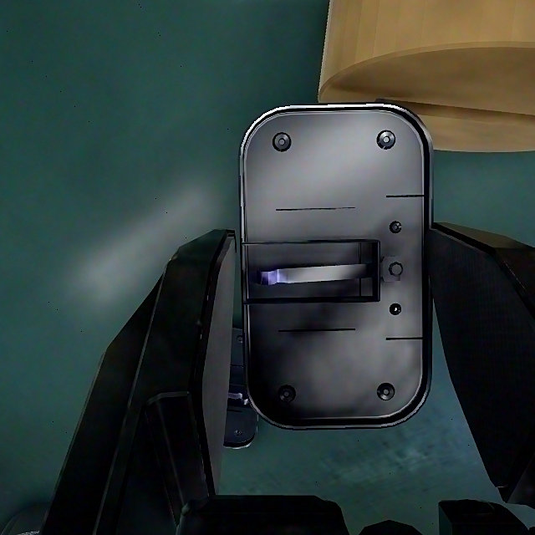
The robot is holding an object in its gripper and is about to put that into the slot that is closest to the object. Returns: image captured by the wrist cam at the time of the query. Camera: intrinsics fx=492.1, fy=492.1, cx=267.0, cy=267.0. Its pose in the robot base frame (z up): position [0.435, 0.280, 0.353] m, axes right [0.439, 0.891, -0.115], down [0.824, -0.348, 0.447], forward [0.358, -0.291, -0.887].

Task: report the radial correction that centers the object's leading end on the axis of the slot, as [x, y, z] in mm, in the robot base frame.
[19.2, 24.7, -7.8]

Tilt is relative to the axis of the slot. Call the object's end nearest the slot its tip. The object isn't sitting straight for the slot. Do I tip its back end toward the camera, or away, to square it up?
Toward

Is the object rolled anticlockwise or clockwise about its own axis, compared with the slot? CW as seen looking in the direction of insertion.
Clockwise

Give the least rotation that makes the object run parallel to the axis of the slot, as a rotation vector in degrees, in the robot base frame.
[1, -6, -7]

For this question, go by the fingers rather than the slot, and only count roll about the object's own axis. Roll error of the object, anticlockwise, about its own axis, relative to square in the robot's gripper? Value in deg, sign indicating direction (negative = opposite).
-2

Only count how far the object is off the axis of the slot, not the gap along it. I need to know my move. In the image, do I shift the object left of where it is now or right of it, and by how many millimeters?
Right of it, 29 mm

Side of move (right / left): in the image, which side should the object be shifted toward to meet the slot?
Right

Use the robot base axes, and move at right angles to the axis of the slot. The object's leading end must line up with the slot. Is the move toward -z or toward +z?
-z

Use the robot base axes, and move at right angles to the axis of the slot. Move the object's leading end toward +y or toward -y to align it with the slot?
+y

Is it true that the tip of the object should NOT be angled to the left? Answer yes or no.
yes

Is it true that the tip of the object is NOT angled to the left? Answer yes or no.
no

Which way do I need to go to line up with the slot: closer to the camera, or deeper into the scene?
Deeper into the scene.

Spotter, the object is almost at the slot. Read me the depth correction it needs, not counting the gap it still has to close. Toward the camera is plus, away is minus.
-14 mm

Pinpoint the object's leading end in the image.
(334, 104)

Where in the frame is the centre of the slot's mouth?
(473, 114)

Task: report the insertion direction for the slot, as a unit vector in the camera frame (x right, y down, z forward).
[0.12, -0.99, -0.02]

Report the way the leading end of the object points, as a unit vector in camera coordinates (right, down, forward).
[-0.02, -1.00, -0.09]

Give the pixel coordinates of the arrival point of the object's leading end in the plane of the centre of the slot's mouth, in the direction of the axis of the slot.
(336, 86)

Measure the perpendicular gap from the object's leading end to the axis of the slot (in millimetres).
32 mm
